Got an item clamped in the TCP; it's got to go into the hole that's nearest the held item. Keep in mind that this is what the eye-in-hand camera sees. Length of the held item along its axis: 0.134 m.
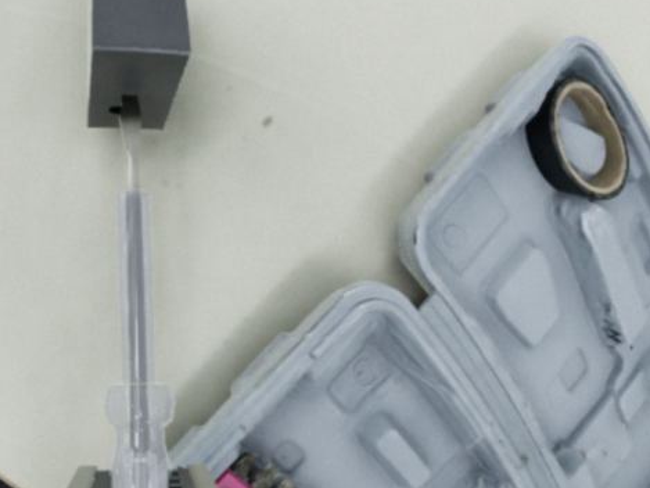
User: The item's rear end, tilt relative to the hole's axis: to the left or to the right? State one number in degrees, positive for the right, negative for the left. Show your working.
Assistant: Leading end at (129, 95)
50 mm back along its center line: (137, 330)
If it were straight, that would be at (135, 330)
The difference has a component of 2.2 px to the right
At about 5.5 px/mm, that's 2.2 / 5.5 = 0.4 mm
Its rear end leans asin(0.4 / 50) = 0° that way
=> 0
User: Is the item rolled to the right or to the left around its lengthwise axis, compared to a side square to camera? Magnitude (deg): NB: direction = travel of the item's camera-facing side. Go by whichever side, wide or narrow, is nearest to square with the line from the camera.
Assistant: Unclear from this view: somewhere between 3° left and 28° right. I'd look again from closer, or from another side.
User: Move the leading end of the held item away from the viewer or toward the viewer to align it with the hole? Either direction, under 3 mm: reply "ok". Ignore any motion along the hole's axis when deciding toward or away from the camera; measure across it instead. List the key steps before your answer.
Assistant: Leading end at (129, 95), hole at (121, 110)
Gap along the axis ≈ 0.7 mm
Pushed straight in, it lands at (129, 93)
Its miss has a component of 16.8 px toward the viewer
Scale that way ≈ 2.44 px/mm
Offset = 16.8 / 2.44 = 6.9 mm
=> away
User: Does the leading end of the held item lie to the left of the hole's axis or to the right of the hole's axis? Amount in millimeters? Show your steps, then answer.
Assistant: Leading end at (129, 95), hole at (121, 110)
Gap along the axis ≈ 0.7 mm
Pushed straight in, it lands at (129, 93)
Its miss has a component of 8.7 px to the right
Scale that way ≈ 4.89 px/mm
Offset = 8.7 / 4.89 = 1.8 mm
=> right, 1.8 mm
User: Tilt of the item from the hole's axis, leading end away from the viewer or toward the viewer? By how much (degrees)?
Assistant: toward, 2°
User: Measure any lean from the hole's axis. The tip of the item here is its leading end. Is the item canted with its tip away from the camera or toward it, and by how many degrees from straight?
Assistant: Tip toward the camera, 2°
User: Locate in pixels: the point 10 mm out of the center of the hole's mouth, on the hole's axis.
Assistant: (122, 148)
